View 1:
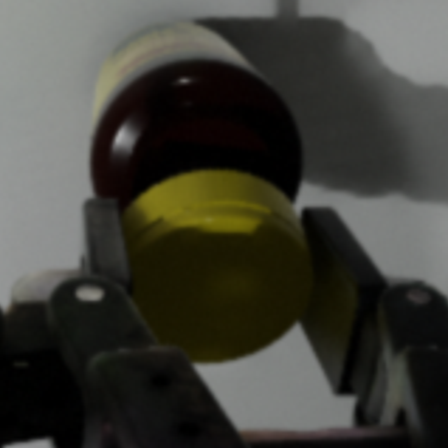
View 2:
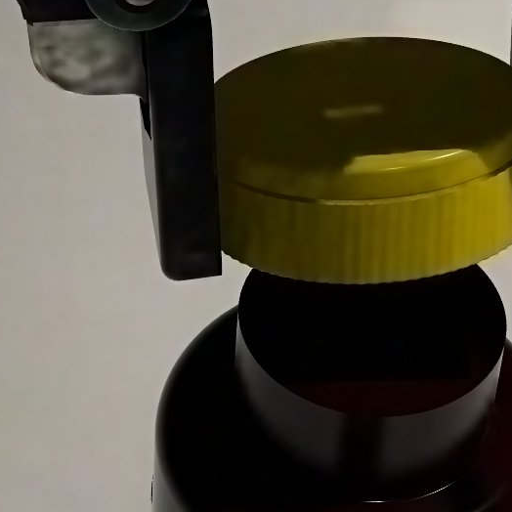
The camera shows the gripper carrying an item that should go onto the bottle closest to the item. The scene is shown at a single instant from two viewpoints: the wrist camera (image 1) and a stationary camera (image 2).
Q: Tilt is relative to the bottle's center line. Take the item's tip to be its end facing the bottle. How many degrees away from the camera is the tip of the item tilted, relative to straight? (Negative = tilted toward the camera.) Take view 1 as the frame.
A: -19°

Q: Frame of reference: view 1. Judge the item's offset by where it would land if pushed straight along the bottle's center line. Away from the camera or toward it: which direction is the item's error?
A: Away from the camera.

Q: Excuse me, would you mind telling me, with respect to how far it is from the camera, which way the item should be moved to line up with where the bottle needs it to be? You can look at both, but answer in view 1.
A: Nearer the camera

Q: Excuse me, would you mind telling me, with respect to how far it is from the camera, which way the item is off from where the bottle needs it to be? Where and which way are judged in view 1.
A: Too far from the camera

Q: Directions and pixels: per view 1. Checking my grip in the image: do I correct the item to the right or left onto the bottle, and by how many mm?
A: Right, 3.7 mm

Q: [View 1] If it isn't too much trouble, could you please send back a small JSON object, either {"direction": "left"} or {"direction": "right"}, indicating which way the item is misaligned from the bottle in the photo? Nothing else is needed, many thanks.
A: {"direction": "left"}
